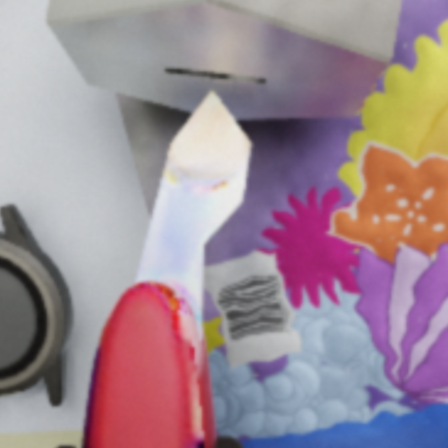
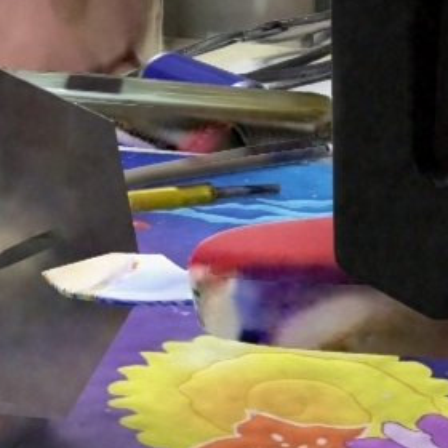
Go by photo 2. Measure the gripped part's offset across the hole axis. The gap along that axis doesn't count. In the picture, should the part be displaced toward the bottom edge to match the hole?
No
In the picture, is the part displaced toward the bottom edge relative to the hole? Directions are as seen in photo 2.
Yes
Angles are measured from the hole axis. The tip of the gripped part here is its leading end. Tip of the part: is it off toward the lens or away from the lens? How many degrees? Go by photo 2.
Toward the lens, 4°
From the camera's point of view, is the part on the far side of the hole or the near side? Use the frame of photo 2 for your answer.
The far side
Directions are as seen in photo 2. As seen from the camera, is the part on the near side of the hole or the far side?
far
